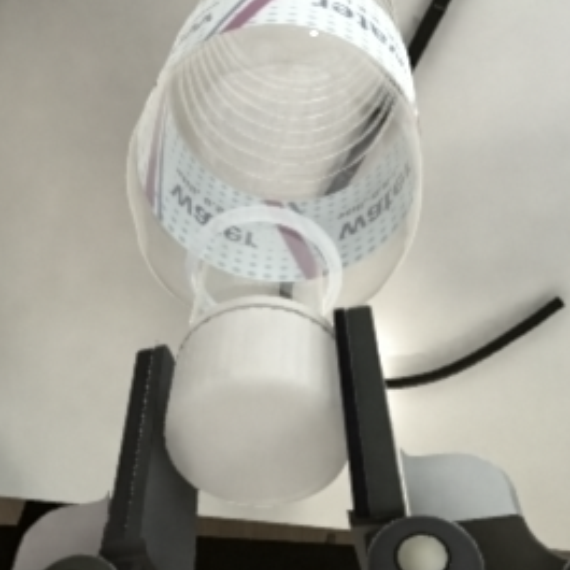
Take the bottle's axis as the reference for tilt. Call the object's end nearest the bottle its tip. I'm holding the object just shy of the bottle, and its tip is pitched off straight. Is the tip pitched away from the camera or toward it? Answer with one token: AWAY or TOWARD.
AWAY

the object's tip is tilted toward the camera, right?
no

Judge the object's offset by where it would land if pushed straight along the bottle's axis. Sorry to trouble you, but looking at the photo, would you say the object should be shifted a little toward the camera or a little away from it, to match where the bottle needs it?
toward

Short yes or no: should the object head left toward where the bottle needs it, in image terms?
Yes

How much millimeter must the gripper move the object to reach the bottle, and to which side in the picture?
1.6 mm to the left

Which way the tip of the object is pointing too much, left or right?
It points too much to the left.
